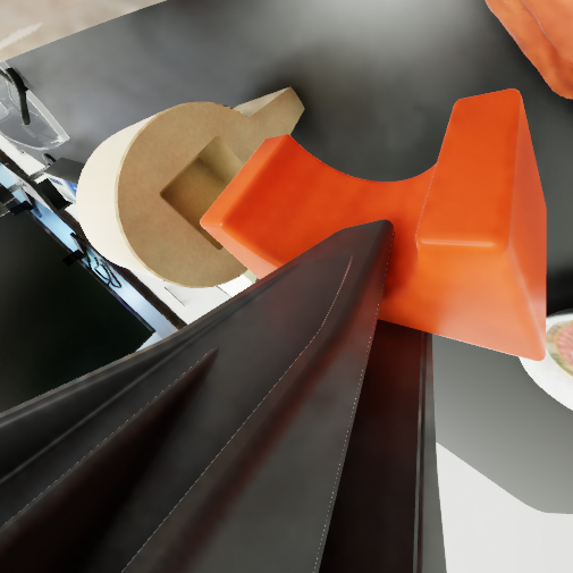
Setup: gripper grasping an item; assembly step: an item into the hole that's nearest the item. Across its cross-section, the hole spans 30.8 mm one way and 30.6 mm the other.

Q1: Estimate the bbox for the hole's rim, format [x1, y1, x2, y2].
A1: [157, 133, 264, 251]
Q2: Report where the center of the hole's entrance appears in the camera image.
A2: [218, 191]
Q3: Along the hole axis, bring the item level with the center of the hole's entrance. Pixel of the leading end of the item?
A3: [197, 211]
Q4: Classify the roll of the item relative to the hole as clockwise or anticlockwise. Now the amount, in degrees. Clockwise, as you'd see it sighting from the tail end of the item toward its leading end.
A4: Anticlockwise, 1°
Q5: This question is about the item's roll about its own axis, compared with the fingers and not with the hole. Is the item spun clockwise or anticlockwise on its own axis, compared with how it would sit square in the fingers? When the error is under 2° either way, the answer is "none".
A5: Anticlockwise
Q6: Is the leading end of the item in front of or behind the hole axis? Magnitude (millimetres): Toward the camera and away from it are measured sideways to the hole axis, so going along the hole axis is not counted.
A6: In front, 8 mm
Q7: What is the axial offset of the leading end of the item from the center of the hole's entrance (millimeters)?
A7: 38 mm
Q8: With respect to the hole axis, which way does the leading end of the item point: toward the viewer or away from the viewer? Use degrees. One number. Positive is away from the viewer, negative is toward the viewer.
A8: 0
